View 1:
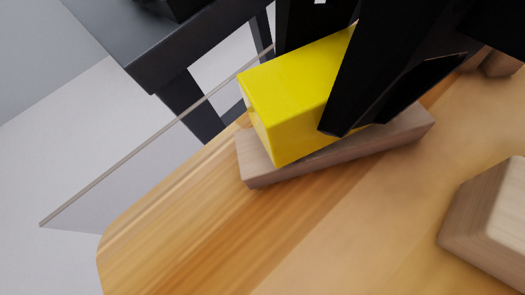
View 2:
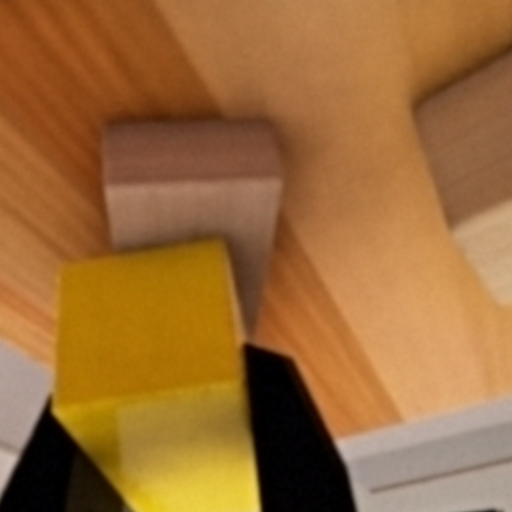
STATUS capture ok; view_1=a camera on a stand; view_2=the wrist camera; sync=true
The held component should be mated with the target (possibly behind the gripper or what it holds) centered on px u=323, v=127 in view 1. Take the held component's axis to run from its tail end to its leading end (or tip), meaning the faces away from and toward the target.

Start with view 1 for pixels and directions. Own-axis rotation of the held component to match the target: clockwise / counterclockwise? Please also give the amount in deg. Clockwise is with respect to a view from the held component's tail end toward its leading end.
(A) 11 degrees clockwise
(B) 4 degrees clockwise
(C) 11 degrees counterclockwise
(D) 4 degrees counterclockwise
A
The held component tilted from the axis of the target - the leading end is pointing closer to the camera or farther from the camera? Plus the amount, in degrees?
closer, 3 degrees
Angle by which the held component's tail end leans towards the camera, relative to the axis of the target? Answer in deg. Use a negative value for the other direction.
-3
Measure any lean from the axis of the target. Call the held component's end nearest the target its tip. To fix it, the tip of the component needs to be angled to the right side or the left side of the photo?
It needs to be angled to the right side.
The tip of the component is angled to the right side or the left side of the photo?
It is angled to the left side.
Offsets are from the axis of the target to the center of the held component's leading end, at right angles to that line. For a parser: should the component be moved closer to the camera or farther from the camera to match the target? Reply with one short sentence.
It should be moved closer to the camera.
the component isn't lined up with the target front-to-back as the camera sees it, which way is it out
back, away from the camera
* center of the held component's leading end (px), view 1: [321, 117]
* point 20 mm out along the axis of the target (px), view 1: [324, 99]
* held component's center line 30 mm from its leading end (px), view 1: [328, 63]
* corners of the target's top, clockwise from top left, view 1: [232, 132], [399, 77], [439, 121], [240, 181]
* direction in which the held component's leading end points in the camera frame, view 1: [0.17, 0.52, 0.84]
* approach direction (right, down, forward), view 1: [0.23, 0.48, 0.85]
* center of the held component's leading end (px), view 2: [176, 343]
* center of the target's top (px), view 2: [193, 331]
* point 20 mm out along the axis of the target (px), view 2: [201, 415]
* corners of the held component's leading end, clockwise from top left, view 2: [56, 262], [223, 233], [260, 400], [145, 418]
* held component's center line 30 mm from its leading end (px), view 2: [185, 473]
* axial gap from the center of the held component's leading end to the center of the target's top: 3 mm
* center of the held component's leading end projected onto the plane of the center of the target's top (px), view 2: [175, 332]
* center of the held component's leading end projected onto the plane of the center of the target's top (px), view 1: [321, 121]
